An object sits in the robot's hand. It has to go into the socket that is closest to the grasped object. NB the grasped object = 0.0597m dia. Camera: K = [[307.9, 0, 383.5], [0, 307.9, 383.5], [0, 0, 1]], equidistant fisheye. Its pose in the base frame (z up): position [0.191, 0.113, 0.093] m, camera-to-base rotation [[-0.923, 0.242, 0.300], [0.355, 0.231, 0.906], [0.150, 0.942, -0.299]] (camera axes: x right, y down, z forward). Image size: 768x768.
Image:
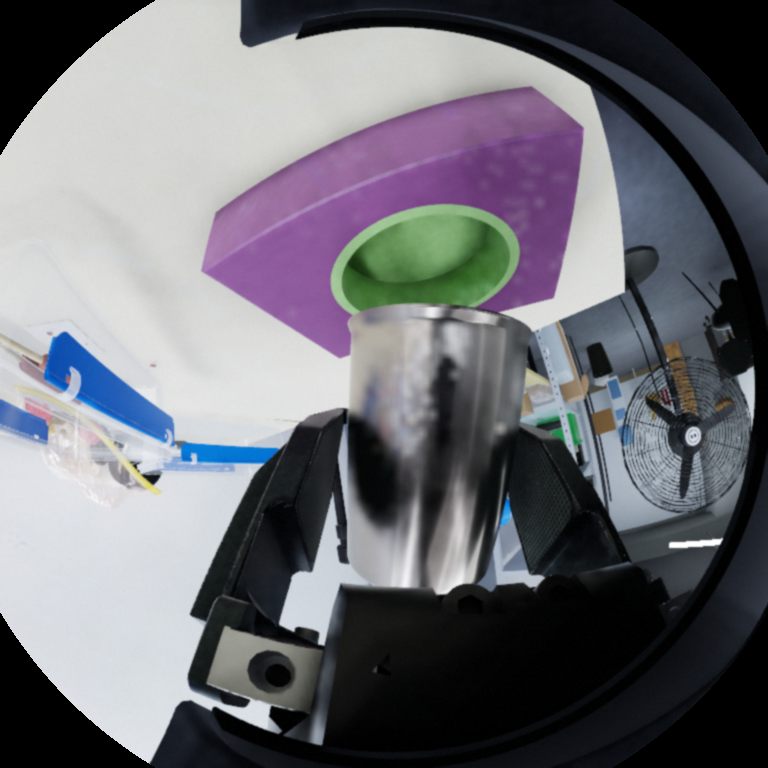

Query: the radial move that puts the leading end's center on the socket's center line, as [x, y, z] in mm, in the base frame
[-0.9, -0.8, 0.0]

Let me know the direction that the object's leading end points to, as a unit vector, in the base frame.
[-0.30, -0.16, -0.94]

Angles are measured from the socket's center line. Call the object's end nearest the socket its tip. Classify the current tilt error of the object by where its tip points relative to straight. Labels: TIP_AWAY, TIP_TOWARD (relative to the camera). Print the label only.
TIP_TOWARD
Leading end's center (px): [440, 332]
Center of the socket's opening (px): [428, 278]
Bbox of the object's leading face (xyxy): [347, 302, 532, 349]
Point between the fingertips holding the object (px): [431, 415]
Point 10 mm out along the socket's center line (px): [434, 301]
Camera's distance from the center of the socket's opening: 11.1 cm
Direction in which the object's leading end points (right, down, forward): [0.08, -1.00, 0.05]
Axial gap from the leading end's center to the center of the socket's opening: 21 mm
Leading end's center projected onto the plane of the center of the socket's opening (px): [426, 280]
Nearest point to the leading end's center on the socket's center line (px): [442, 330]
